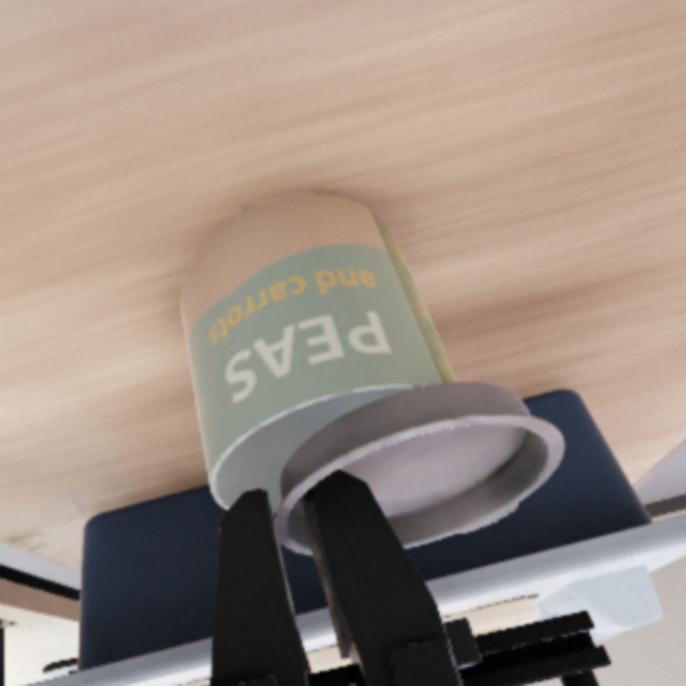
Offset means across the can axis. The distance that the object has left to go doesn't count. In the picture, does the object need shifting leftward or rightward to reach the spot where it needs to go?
It needs shifting leftward.

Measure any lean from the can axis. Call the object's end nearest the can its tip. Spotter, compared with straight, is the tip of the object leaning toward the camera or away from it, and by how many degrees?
Away from the camera, 2°

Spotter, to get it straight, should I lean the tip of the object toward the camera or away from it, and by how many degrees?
Toward the camera, 2°
